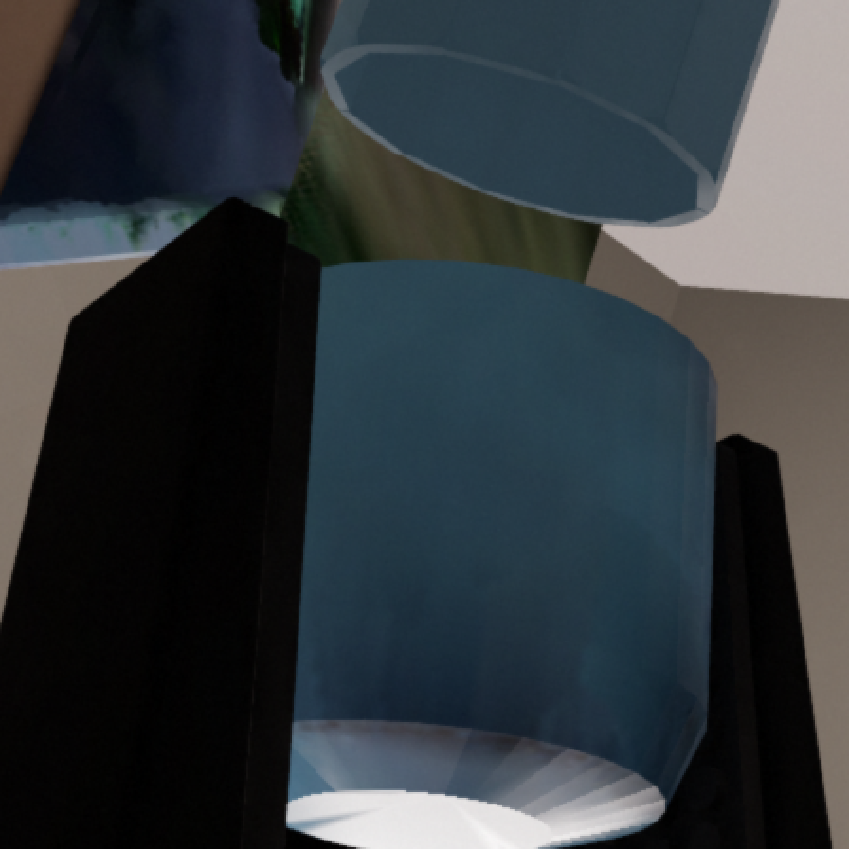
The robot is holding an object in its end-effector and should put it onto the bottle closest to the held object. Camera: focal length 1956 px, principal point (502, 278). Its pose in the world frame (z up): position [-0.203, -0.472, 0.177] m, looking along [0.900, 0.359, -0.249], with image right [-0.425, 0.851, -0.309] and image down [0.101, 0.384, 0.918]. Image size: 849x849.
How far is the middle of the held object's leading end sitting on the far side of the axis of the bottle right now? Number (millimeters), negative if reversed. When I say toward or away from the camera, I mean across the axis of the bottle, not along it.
-2
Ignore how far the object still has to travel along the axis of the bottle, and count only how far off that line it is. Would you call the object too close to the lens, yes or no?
Yes
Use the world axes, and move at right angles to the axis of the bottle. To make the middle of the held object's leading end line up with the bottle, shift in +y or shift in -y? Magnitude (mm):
-y, 1 mm
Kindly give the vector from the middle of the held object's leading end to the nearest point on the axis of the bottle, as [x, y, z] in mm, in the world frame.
[2.3, -0.9, 0.0]
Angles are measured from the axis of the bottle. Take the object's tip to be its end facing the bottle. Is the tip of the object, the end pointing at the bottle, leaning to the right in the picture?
No
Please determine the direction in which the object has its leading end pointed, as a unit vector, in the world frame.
[0.31, -0.10, -0.94]
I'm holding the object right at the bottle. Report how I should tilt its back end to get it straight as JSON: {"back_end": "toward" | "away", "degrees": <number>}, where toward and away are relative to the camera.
{"back_end": "away", "degrees": 15}
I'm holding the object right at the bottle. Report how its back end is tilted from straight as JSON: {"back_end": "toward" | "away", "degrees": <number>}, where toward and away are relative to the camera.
{"back_end": "toward", "degrees": 15}
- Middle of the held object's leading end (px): (457, 386)
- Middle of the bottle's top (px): (516, 143)
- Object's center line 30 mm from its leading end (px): (420, 789)
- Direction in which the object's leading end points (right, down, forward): [0.07, -0.87, 0.48]
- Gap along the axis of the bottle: 20 mm
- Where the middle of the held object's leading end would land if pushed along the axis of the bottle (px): (539, 143)
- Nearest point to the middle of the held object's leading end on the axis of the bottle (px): (434, 384)
